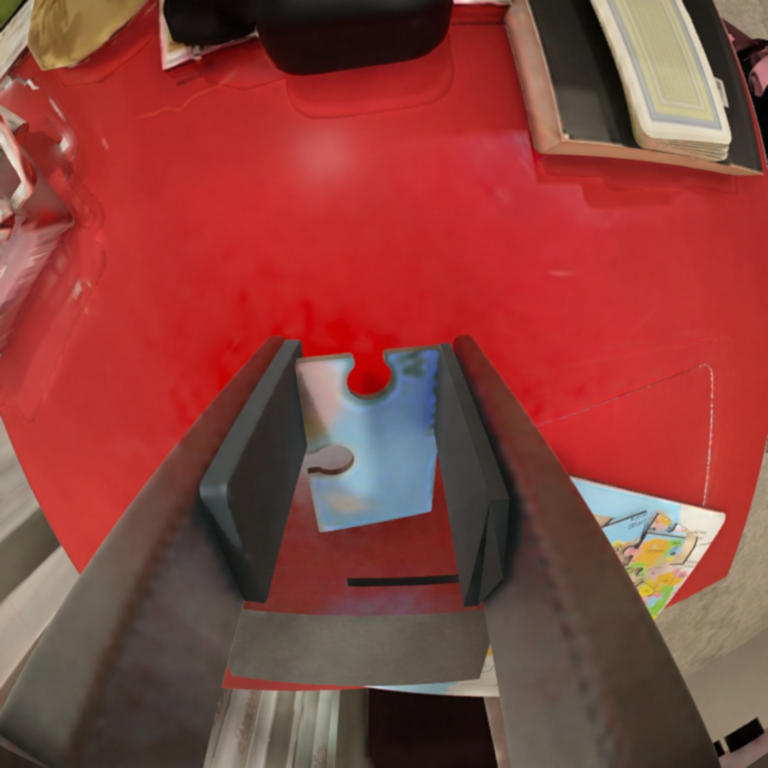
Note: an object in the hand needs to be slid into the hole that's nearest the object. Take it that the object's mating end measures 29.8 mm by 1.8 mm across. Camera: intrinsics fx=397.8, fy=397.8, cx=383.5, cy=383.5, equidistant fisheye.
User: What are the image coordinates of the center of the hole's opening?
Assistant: (403, 581)
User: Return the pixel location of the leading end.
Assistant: (374, 521)
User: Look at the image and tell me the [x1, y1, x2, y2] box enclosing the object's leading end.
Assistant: [318, 510, 428, 532]
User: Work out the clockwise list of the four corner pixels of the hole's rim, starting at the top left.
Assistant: (346, 577), (459, 574), (461, 582), (346, 586)
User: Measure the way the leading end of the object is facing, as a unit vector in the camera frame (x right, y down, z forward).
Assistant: [-0.01, 0.83, 0.55]
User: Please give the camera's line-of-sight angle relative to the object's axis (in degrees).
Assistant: 36.5
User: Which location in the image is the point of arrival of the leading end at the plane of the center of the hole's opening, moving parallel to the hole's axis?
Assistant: (375, 569)
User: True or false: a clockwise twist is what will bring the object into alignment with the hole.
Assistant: True
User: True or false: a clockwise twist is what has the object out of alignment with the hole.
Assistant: False
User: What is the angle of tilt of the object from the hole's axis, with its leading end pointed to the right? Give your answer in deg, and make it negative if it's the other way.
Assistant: -1.4
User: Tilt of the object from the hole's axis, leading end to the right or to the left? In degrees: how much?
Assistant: 1.4° left
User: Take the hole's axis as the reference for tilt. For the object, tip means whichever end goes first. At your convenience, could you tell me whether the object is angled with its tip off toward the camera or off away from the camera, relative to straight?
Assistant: Away
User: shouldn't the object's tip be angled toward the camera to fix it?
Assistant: yes
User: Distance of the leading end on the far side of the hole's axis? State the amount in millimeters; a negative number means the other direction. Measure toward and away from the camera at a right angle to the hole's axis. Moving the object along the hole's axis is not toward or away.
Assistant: 5.2
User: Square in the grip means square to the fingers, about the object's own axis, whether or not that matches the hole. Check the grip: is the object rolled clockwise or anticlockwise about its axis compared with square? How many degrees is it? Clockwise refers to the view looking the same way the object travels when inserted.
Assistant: 12.6° anticlockwise
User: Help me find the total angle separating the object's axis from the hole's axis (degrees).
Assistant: 16.8
